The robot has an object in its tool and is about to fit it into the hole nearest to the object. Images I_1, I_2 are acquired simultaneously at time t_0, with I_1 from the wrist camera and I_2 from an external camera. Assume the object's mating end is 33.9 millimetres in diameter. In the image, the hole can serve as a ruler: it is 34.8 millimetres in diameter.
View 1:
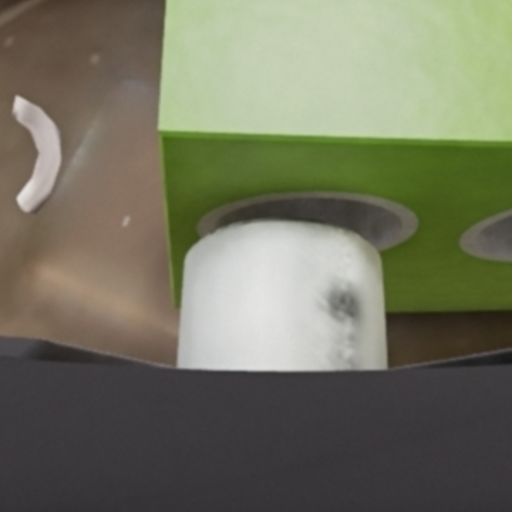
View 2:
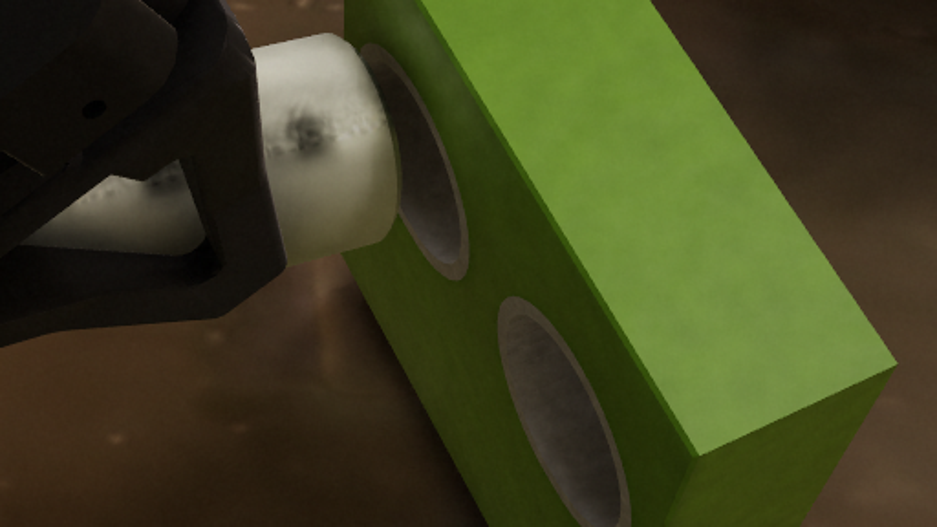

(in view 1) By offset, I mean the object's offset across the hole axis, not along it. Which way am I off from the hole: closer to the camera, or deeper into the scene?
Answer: Closer to the camera.
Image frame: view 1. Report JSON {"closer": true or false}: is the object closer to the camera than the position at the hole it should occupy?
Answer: {"closer": true}
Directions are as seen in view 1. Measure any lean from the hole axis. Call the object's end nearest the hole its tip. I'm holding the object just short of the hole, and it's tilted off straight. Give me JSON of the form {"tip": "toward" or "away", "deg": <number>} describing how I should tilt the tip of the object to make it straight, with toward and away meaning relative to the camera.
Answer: {"tip": "toward", "deg": 10.3}
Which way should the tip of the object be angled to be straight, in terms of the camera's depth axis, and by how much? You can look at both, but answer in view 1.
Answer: Toward the camera, 10.3°
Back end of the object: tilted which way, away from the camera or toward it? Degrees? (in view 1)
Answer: Toward the camera, 10.3°
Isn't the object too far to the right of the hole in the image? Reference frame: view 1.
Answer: No
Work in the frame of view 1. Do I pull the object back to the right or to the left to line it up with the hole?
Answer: right
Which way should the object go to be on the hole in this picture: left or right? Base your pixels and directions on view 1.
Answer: right
